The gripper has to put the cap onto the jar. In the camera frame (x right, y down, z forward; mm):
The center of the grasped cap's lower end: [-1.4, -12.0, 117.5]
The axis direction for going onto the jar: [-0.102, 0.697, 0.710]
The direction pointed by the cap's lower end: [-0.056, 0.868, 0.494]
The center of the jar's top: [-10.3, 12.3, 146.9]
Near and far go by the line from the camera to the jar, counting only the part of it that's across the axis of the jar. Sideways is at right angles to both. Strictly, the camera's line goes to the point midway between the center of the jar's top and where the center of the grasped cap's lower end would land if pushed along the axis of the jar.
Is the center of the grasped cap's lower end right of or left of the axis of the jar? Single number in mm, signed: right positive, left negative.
5
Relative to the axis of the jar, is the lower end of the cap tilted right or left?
Right
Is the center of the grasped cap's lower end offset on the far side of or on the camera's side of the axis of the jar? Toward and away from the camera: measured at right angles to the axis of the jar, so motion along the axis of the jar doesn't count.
Camera's side
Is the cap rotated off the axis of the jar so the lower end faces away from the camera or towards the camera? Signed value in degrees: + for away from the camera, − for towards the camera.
-16
